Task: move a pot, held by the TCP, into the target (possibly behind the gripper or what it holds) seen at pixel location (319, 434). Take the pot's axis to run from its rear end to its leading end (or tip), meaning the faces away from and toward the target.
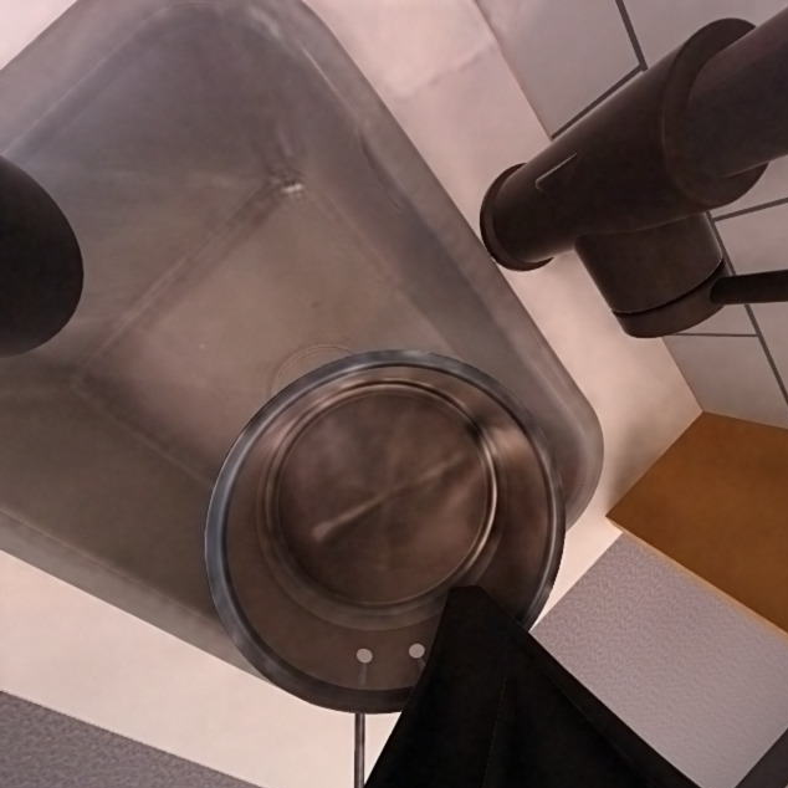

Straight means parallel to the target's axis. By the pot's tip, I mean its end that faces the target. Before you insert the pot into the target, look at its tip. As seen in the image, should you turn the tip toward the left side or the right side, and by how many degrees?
The left side, 1.7 degrees

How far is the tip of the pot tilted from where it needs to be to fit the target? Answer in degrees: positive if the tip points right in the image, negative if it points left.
+1.7°

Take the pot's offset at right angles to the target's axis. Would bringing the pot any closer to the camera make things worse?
No

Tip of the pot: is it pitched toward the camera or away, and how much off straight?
Away, 11.3°

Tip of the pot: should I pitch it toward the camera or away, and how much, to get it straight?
Toward, 11.3°

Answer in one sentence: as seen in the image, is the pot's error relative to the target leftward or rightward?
Its error is rightward.

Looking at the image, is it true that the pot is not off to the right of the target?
No
